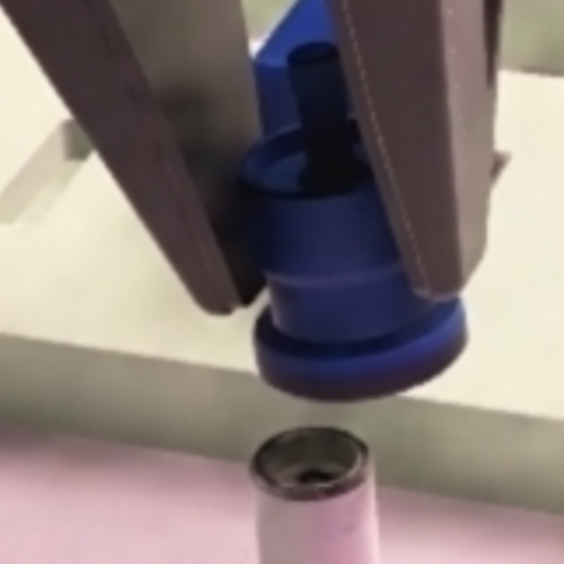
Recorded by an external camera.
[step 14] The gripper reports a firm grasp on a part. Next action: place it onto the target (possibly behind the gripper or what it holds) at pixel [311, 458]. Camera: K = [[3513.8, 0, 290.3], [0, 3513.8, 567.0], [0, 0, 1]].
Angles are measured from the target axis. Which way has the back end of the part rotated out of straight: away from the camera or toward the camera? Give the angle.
Away from the camera, 8°

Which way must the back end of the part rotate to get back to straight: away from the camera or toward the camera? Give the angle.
Toward the camera, 8°

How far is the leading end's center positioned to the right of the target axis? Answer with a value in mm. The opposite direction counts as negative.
4.0

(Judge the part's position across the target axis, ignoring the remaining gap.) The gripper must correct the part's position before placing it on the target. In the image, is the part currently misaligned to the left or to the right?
To the right

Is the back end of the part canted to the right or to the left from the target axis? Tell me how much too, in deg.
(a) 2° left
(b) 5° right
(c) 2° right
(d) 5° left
d

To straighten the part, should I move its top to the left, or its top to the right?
Top to the right

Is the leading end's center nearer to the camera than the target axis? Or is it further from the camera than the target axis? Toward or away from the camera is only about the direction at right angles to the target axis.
Further

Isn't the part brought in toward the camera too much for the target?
No
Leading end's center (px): (363, 356)
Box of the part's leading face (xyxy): [258, 308, 469, 406]
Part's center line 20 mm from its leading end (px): (317, 78)
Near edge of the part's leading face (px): (366, 403)
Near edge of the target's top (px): (313, 495)
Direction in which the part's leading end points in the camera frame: [0.16, 0.86, 0.48]
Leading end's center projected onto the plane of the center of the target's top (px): (368, 436)
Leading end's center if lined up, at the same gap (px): (305, 378)
